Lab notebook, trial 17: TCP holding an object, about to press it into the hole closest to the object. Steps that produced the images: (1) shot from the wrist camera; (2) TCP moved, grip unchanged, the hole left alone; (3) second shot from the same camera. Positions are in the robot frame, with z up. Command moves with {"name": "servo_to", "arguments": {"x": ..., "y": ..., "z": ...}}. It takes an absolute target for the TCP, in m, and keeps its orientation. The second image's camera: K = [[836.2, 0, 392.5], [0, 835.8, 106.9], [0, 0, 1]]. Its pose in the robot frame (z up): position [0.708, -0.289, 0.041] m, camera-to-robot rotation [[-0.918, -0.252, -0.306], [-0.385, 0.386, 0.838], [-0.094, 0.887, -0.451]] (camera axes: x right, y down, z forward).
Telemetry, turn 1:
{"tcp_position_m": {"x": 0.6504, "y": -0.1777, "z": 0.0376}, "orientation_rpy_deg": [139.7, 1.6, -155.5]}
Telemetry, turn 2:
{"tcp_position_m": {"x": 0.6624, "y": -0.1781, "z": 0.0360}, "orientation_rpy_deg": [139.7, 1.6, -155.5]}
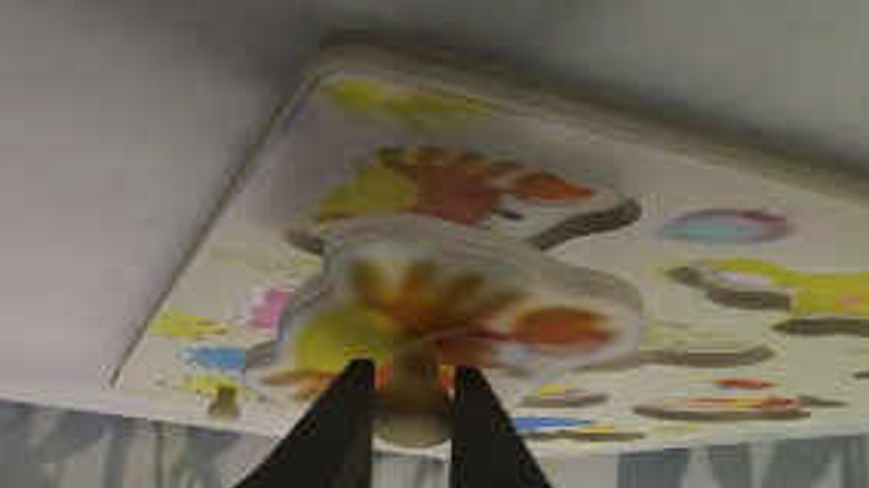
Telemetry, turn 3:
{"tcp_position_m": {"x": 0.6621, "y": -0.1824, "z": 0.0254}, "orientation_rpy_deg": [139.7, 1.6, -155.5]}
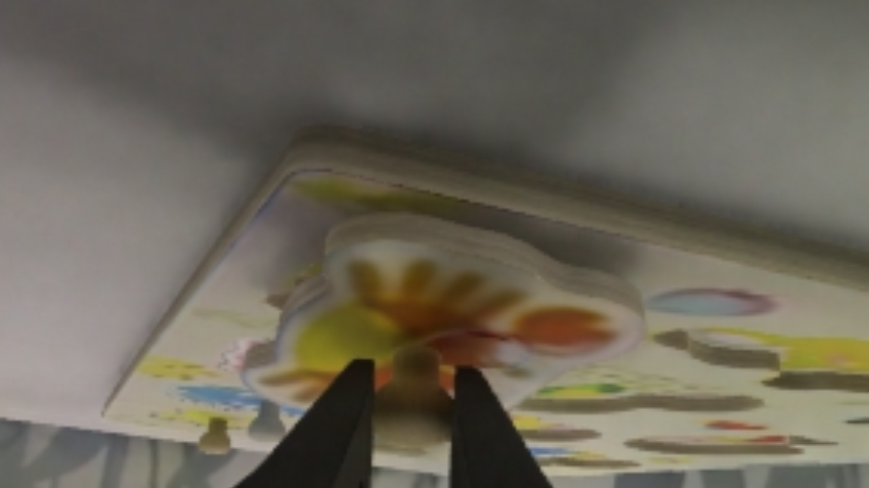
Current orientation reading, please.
[139.7, 1.6, -155.5]
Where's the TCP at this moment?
{"x": 0.6621, "y": -0.1824, "z": 0.0254}
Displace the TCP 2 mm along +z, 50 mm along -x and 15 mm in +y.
{"name": "servo_to", "arguments": {"x": 0.6121, "y": -0.1674, "z": 0.0274}}
